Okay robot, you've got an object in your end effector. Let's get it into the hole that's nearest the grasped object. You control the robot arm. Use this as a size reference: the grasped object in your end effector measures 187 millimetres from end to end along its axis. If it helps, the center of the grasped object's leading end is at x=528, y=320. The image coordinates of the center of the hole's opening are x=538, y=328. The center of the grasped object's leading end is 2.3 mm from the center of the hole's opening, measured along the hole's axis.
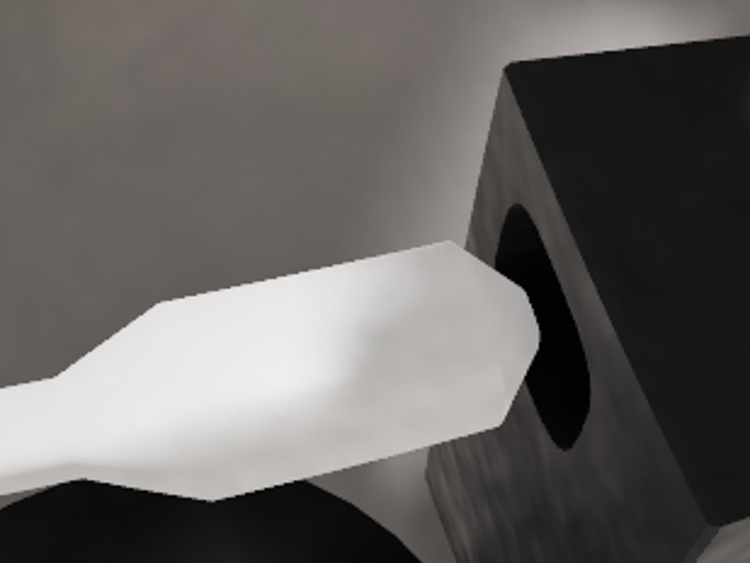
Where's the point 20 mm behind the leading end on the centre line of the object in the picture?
x=242, y=390

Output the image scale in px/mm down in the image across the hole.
13.8

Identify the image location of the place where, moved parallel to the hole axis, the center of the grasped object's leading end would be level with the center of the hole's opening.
x=559, y=313

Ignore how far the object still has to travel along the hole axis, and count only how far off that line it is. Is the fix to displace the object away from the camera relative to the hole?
Yes

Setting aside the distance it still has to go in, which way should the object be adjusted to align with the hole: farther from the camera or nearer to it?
Farther

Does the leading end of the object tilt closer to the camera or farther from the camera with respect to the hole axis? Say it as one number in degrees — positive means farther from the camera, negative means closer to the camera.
-4

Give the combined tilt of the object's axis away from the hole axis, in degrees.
4
